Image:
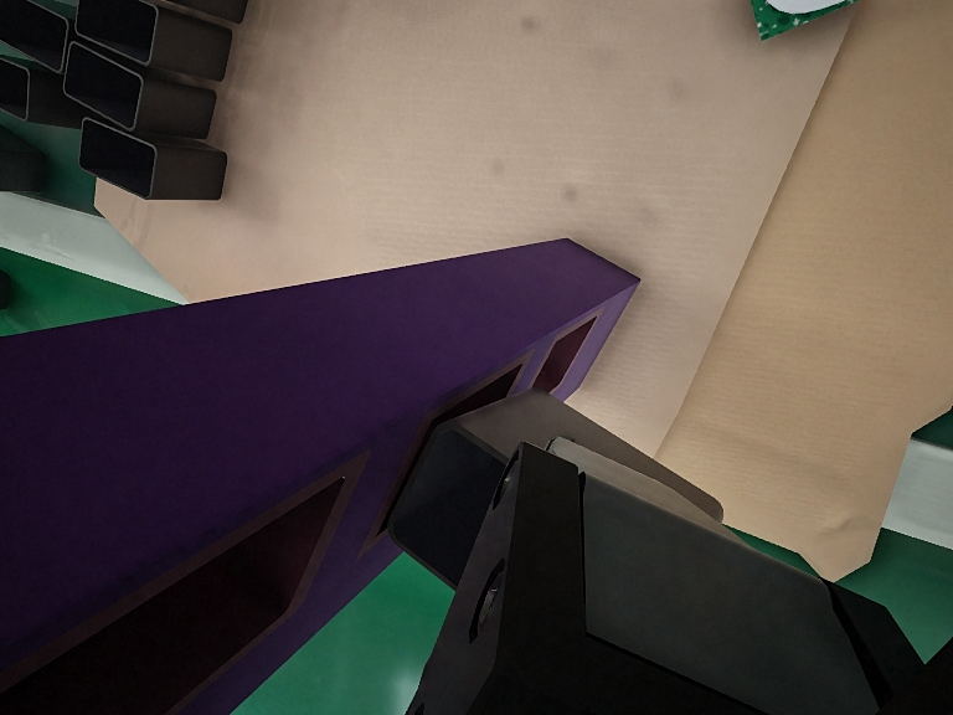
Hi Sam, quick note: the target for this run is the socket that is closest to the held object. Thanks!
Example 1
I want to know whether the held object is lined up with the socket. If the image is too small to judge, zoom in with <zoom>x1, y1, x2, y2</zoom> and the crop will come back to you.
<zoom>270, 310, 600, 640</zoom>
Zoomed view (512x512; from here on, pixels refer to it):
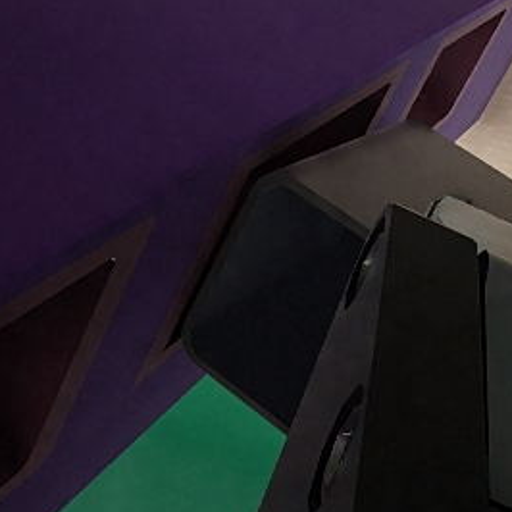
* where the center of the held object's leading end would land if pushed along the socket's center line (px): x=282, y=200
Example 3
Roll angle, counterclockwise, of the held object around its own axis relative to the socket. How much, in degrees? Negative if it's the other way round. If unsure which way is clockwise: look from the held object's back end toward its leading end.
-6
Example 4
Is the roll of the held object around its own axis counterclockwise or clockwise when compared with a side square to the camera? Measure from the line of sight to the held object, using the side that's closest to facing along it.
counterclockwise
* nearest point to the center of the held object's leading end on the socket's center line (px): x=309, y=213
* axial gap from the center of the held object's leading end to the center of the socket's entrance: 3.4 mm
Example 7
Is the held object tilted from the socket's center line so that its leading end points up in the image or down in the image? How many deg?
up, 1 degree
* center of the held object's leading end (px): x=301, y=213
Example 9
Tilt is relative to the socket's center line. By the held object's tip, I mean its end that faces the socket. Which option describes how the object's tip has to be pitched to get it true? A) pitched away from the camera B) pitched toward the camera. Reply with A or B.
B
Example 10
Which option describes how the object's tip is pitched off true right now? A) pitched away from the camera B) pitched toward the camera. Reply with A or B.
A
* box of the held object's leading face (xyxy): [173, 114, 401, 341]
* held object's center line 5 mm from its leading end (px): x=329, y=232
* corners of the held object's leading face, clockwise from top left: x=262, y=166, x=401, y=114, x=329, y=246, x=173, y=341
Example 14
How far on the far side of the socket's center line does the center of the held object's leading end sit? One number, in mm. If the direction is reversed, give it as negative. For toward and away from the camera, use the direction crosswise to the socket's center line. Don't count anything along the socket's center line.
-5.0
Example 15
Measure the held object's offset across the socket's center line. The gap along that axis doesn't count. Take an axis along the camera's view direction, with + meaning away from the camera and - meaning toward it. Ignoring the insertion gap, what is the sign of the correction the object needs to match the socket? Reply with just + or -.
+
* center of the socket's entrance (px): x=290, y=201
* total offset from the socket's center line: 5.0 mm
